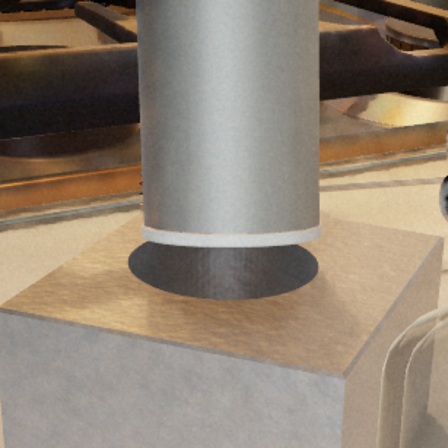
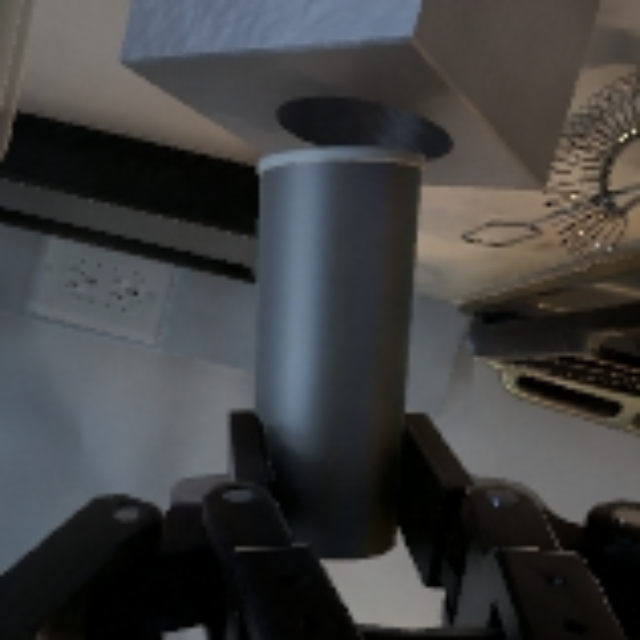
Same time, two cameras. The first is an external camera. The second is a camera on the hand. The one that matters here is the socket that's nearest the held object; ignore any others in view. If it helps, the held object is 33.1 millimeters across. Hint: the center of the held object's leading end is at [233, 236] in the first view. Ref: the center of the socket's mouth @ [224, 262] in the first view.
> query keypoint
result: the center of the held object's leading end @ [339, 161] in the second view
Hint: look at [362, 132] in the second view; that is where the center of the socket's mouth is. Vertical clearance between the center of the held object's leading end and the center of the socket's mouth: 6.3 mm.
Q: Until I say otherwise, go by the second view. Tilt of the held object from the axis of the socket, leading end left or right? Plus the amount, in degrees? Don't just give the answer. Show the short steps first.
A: Leading end at [339, 161]
50 mm back along its center line: [327, 405]
If it were straight, that would be at [277, 401]
The difference has a component of 50.5 px right
At about 4.72 px/mm, that's 50.5 / 4.72 = 10.7 mm
Its tail end leans asin(10.7 / 50) = 12° that way, so its leading end points left
=> 12° left
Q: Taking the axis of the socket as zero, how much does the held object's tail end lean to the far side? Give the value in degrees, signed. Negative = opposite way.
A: +6
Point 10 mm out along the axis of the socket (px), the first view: [225, 212]
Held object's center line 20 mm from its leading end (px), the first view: [230, 126]
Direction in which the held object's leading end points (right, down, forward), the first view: [-0.02, 0.98, 0.22]
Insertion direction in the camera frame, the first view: [-0.09, 0.90, 0.43]
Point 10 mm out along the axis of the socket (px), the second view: [349, 182]
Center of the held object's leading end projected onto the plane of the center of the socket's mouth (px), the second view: [348, 129]
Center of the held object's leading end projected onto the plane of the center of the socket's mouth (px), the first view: [232, 267]
